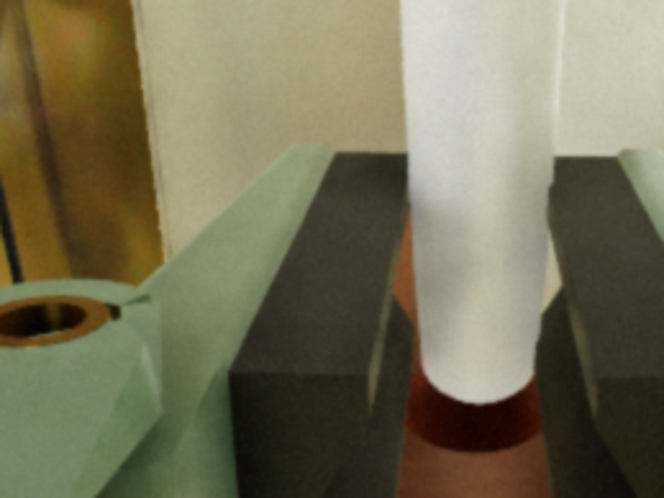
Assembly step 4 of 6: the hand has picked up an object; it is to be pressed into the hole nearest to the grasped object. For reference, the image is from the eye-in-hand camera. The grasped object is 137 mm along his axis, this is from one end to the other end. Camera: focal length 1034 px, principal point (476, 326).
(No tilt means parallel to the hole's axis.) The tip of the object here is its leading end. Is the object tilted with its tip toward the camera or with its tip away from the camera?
It's tilted 11° with its tip away from the camera.

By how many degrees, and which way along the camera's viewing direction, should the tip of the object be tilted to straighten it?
11° toward the camera

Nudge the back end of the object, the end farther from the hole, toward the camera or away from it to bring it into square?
Away from it
